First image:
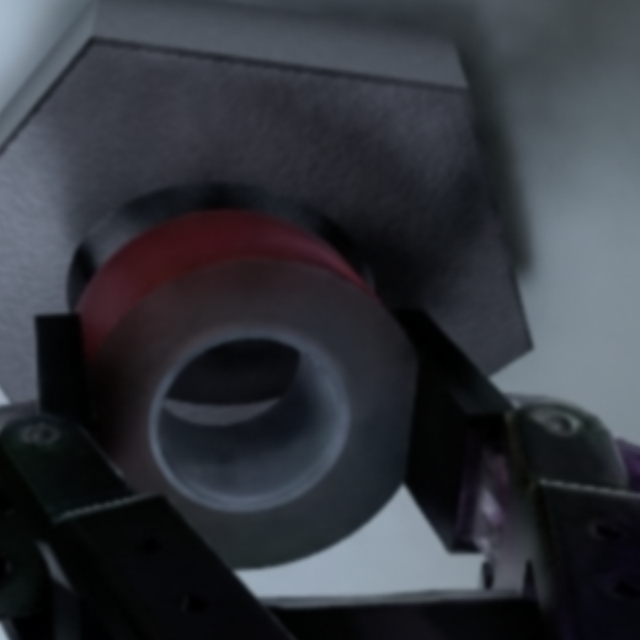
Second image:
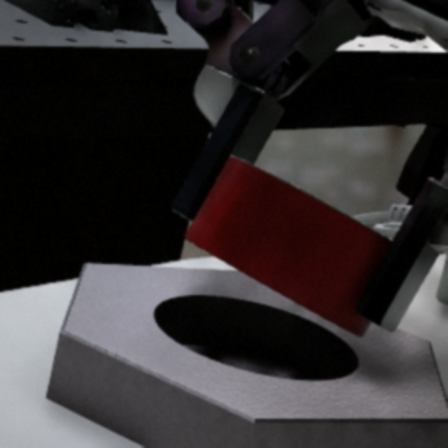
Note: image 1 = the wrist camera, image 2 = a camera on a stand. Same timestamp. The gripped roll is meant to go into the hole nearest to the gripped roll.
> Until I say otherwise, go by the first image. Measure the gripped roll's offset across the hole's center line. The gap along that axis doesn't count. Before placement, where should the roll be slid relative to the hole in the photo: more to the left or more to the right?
It should be slid more to the left.

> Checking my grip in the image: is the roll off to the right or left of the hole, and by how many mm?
Right, 1 mm

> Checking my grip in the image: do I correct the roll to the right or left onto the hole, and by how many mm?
Left, 1 mm

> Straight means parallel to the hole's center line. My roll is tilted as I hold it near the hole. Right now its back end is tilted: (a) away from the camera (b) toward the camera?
b

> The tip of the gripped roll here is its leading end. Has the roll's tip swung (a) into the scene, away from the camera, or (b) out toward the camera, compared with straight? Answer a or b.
a

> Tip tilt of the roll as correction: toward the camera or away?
As correction, the tip should be tilted 20° toward the camera.

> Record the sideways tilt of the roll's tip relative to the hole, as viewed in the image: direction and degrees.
Left, 10°
